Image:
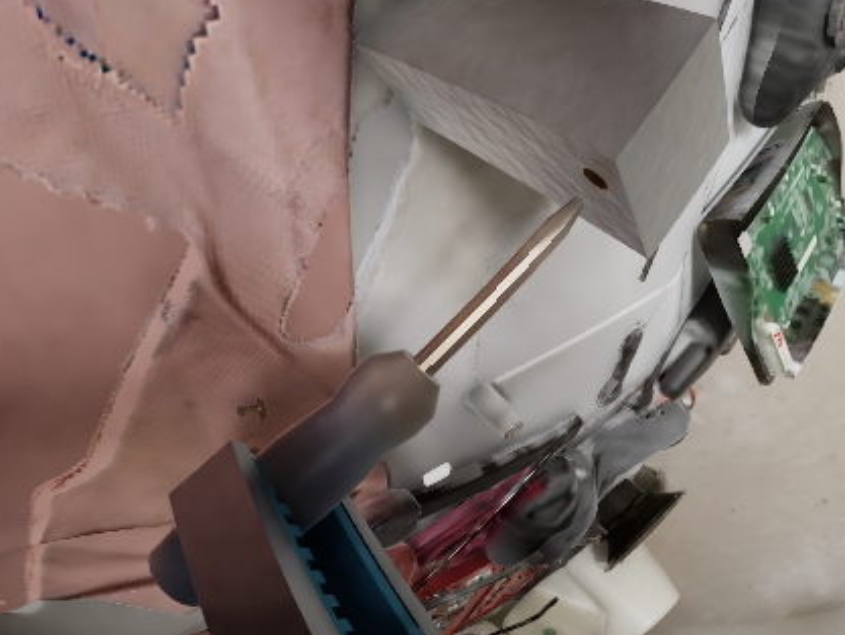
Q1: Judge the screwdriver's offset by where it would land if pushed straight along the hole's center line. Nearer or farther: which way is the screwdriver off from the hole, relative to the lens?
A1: Farther

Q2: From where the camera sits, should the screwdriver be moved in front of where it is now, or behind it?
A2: in front

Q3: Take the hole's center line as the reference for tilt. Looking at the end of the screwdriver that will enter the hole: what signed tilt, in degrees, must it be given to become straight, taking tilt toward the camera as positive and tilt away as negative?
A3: 1.8°

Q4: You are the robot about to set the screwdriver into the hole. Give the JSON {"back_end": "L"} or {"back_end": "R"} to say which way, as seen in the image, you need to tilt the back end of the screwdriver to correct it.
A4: {"back_end": "R"}
